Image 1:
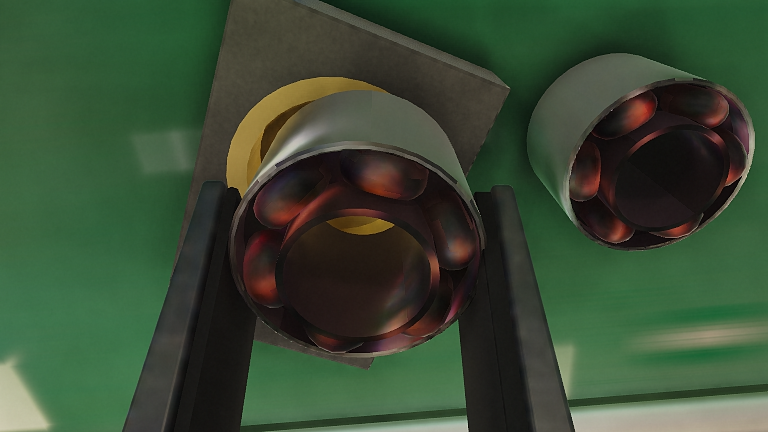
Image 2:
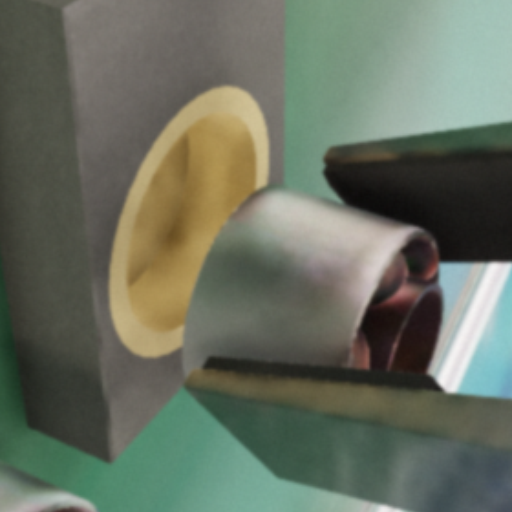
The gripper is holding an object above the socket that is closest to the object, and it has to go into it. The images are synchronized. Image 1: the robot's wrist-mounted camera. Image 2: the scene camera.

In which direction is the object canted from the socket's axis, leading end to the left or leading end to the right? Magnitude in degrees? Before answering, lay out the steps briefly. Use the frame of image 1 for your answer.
Leading end at [362, 186]
30 mm back along its center line: [358, 257]
If it were straight, that would be at [359, 256]
The difference has a component of 0.8 px to the left
At about 5.6 px/mm, that's 0.8 / 5.6 = 0.1 mm
Its tail end leans asin(0.1 / 30) = 0° that way
Answer: 0°
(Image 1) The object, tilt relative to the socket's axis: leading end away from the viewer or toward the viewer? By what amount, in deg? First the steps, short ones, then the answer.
If it were straight, the object would be seen about 25° from end-on
It's seen about 25° from end-on
Its tail end leans 25 - 25 = 0°
Answer: 0°
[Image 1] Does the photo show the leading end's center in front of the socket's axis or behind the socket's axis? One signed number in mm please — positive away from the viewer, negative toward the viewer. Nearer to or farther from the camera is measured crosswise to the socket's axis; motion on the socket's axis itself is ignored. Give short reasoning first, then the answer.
Image 1: leading end at [362, 186], socket at [334, 185]
Image 2: leading end at [245, 292], socket at [196, 222]
Let g be the gap along the axis, d the offset away from image 1's camera, and s the offset to the right in image 1
s ≈ 6.8 mm
In image 1 it looks -0.9 mm out along the axis: 0.42 g + 0.91 d - 0.06 s = -0.9
In image 2 it looks 13.7 mm out along the axis: 0.89 g - 0.38 d - 0.26 s = 13.7
Solving: g = 14.3 mm, d = -7.2 mm
Answer: -7.2
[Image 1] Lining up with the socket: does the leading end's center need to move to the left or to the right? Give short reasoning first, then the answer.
Leading end at [362, 186], socket at [334, 185]
Gap along the axis ≈ 14.4 mm
Pushed straight in, it lands at [363, 163]
Its miss has a component of 26.1 px to the right
Scale that way ≈ 3.81 px/mm
Offset = 26.1 / 3.81 = 6.9 mm
Answer: left
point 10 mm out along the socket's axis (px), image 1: [332, 202]
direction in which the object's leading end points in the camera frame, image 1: [-0.02, -0.48, 0.88]
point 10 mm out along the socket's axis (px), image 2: [239, 237]
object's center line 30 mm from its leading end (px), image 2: [381, 341]
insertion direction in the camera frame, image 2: [-0.90, -0.28, 0.35]
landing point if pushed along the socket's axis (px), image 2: [184, 269]
